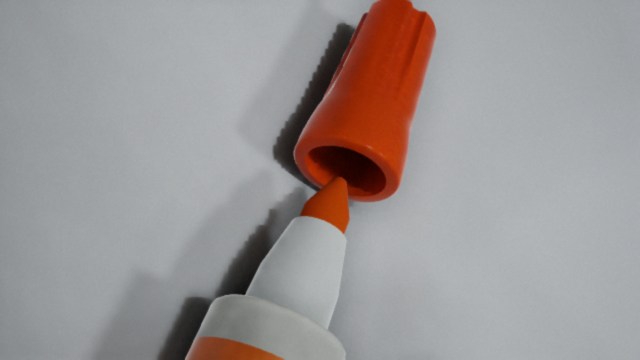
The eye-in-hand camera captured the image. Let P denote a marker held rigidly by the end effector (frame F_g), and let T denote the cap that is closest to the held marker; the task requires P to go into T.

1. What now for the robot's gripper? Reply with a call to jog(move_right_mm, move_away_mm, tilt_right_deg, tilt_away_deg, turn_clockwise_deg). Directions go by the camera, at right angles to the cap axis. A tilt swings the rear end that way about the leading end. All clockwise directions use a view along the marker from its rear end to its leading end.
jog(0.2, 1.7, 2, 0, 0)
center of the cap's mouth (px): [345, 172]
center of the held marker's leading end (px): [341, 177]
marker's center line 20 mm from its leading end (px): [284, 315]
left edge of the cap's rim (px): [305, 157]
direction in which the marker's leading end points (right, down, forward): [0.34, -0.80, 0.50]
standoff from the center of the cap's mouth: 1.9 mm
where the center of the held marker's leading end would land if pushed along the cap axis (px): [346, 165]
